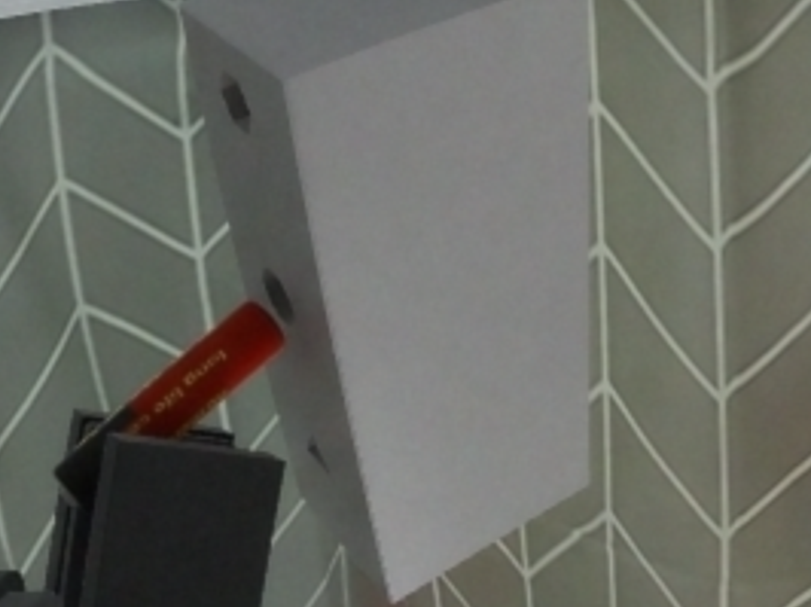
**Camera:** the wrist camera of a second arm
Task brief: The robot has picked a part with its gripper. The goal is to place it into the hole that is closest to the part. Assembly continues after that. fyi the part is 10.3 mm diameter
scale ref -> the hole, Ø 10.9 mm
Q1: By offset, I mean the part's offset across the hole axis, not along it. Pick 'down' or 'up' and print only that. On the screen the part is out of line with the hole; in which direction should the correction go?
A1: up
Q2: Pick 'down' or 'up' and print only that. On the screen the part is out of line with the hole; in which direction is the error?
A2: down
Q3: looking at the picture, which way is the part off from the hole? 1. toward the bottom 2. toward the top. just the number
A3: 1
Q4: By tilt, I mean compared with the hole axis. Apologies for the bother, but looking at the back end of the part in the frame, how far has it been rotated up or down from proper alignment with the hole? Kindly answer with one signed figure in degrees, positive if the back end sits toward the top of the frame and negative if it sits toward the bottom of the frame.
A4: -13°
